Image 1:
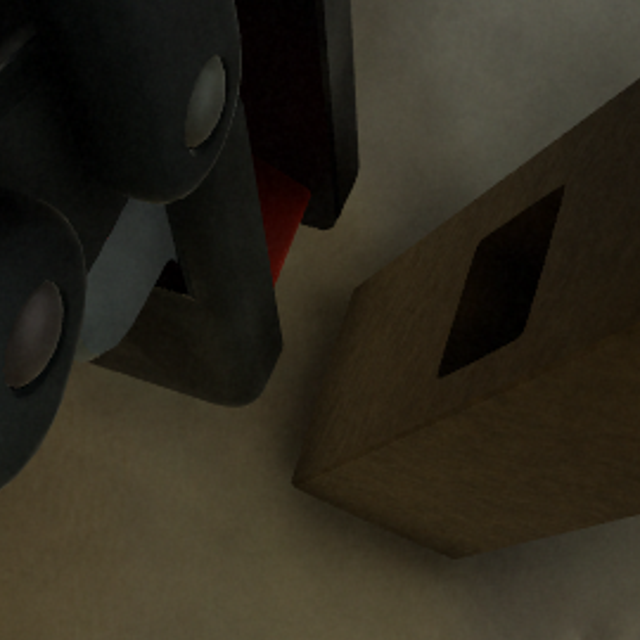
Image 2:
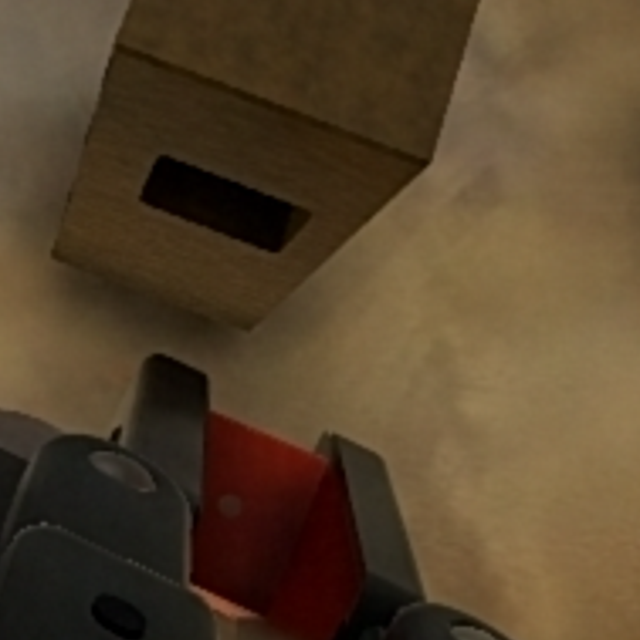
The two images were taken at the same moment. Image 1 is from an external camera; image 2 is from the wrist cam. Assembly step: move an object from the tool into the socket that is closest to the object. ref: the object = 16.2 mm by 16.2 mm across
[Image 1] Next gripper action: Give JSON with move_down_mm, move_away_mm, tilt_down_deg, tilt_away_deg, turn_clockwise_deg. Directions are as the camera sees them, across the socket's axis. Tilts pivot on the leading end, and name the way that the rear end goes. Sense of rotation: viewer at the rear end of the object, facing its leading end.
{"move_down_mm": -10.6, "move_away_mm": 5.0, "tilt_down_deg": 3, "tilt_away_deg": -2, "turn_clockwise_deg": 11}
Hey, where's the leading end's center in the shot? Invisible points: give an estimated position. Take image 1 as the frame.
(257, 287)
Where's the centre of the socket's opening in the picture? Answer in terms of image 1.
(498, 285)
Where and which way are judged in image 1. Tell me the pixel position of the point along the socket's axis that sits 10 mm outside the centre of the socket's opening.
(413, 239)
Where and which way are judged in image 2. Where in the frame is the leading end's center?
(258, 444)
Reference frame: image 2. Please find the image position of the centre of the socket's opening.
(221, 206)
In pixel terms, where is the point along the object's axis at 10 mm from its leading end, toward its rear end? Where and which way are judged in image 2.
(221, 536)
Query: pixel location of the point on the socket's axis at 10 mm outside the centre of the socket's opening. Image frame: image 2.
(191, 290)
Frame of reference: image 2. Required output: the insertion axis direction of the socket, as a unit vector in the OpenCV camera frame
[0.35, -0.87, 0.34]
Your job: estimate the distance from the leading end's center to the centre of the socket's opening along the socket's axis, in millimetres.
22.5
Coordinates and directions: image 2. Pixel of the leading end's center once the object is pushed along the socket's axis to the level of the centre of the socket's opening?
(321, 247)
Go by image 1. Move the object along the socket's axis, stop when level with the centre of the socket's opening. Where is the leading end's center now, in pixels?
(464, 390)
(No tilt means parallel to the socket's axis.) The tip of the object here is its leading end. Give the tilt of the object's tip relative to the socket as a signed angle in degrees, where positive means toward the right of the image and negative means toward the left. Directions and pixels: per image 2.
+4°
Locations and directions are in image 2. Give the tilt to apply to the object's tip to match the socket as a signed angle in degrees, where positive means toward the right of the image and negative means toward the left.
-4°
